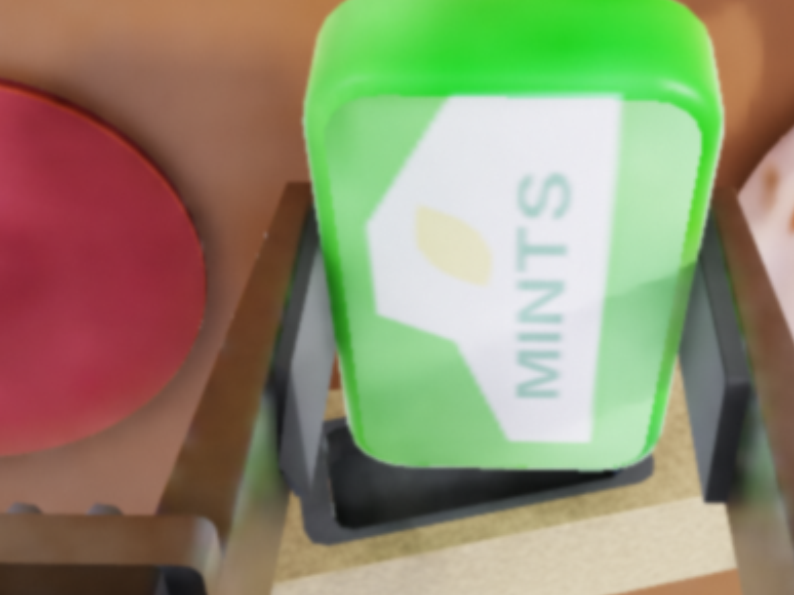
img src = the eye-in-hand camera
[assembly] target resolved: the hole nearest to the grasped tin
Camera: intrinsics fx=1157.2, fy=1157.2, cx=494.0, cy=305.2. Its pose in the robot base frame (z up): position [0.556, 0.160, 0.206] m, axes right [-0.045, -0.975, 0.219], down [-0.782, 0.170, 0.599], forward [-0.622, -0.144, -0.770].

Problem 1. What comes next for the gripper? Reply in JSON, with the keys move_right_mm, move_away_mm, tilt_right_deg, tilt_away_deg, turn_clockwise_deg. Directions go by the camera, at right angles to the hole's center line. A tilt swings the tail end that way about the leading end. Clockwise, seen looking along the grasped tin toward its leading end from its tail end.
{"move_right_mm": -5.8, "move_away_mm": 2.6, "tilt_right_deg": 0, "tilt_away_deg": -2, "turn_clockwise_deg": -14}

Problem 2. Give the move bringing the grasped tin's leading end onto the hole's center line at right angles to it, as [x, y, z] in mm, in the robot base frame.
[0.9, 5.1, -3.7]

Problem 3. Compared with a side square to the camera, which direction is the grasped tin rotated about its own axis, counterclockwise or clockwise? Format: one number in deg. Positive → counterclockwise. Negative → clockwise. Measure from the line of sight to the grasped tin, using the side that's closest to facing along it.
+1

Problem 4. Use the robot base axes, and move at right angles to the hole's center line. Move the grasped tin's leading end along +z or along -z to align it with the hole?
-z

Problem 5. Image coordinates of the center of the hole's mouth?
[472, 452]

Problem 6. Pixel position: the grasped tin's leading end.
[504, 427]

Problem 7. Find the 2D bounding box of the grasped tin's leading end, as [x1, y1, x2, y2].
[380, 383, 626, 475]

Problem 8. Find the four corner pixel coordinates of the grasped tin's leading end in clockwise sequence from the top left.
[389, 383], [621, 388], [626, 475], [380, 470]

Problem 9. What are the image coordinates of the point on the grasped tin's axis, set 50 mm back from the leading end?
[509, 229]

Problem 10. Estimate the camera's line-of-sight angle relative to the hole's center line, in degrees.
32°

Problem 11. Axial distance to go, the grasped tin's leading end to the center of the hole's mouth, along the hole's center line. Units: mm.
12.5 mm

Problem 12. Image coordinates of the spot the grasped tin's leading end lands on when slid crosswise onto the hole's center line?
[471, 415]

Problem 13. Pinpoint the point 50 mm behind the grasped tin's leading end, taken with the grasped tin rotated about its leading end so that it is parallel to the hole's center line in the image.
[508, 239]

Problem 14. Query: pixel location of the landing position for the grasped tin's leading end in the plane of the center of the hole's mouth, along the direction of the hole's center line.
[503, 464]
